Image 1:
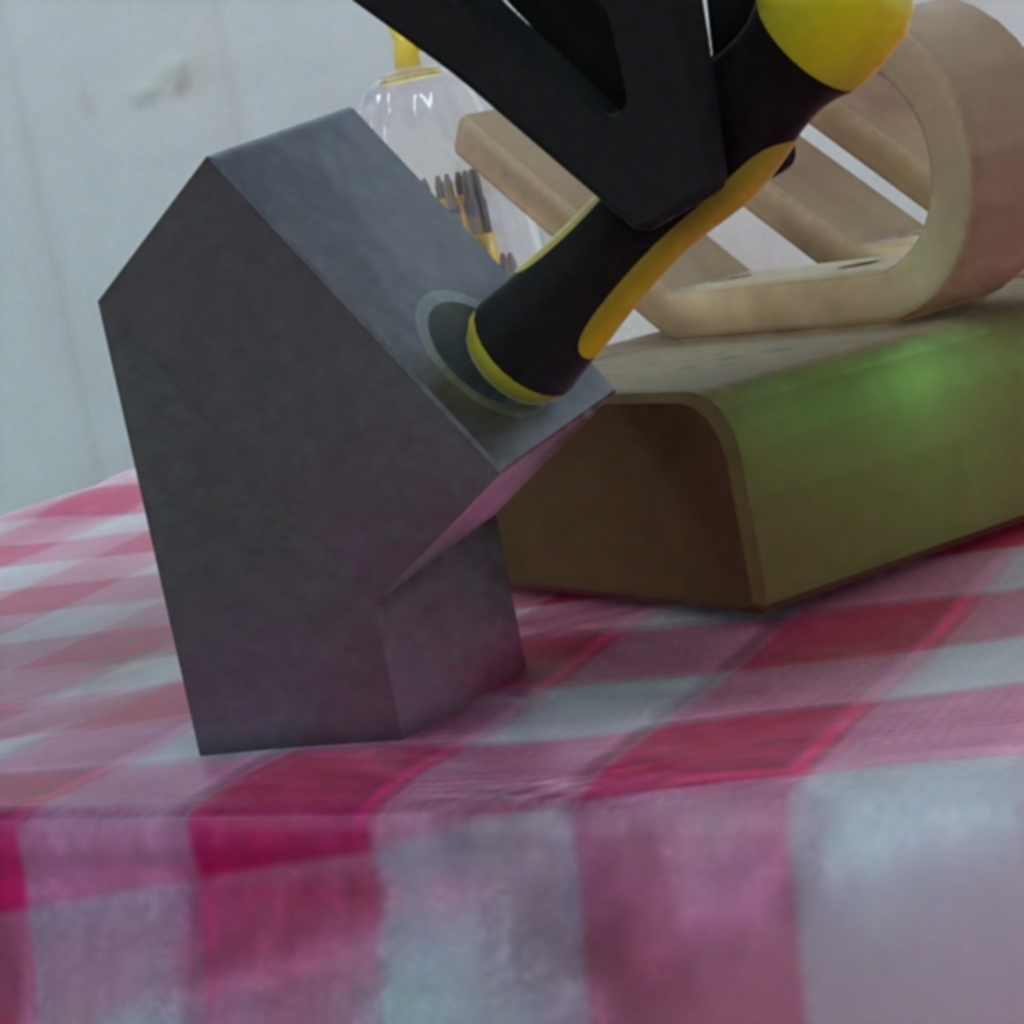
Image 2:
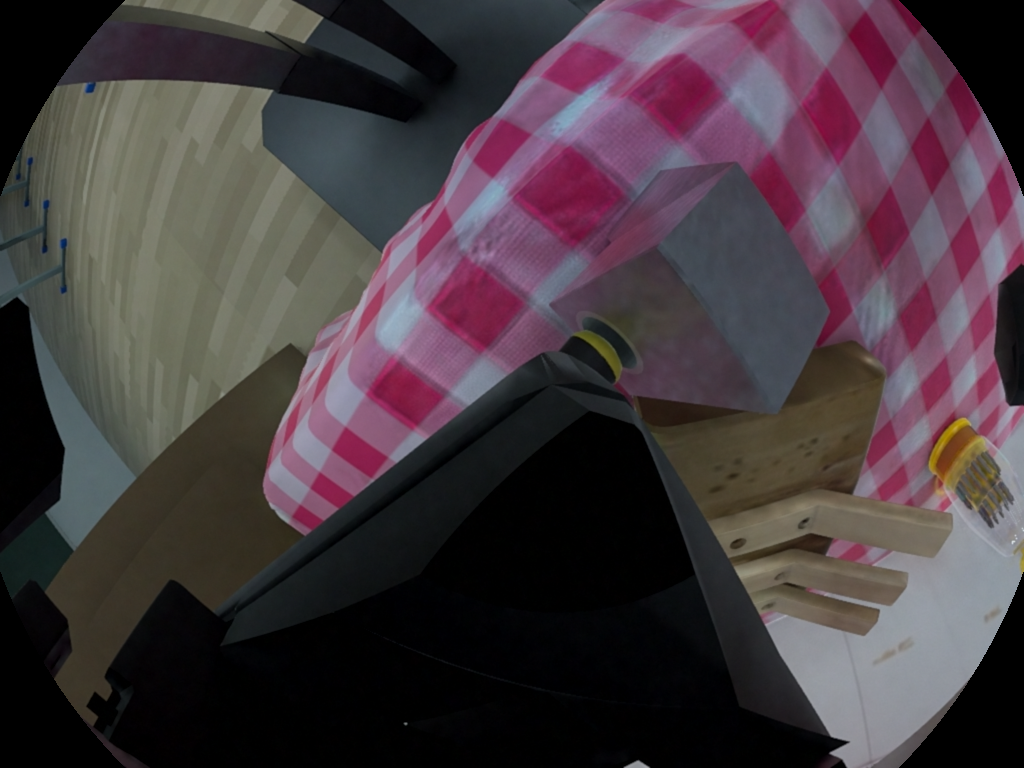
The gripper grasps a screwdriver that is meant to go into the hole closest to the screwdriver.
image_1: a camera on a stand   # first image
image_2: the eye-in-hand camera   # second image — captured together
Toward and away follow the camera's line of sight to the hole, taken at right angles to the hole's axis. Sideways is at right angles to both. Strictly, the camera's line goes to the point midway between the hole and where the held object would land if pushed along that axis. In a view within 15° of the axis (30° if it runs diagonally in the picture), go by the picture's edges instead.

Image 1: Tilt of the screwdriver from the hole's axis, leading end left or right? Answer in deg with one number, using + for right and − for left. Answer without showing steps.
+0.1
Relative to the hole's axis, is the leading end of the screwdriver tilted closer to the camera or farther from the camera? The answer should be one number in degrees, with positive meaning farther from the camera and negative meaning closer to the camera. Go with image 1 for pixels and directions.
+3.3
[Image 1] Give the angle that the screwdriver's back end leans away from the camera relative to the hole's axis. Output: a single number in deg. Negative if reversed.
-3.3
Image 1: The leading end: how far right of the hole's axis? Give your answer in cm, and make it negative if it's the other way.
+0.4
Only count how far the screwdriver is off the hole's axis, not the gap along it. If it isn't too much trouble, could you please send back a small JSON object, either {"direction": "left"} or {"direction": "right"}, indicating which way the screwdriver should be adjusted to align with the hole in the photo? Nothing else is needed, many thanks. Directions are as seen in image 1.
{"direction": "left"}
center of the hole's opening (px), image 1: [482, 352]
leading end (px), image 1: [505, 367]
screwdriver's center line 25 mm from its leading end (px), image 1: [606, 259]
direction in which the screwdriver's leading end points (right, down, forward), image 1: [-0.57, 0.57, 0.59]
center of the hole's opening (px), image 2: [608, 343]
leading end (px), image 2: [604, 348]
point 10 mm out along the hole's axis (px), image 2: [585, 368]
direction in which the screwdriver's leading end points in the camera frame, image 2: [0.73, -0.67, 0.11]
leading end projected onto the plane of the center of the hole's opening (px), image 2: [605, 347]
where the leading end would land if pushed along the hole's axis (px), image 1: [504, 369]
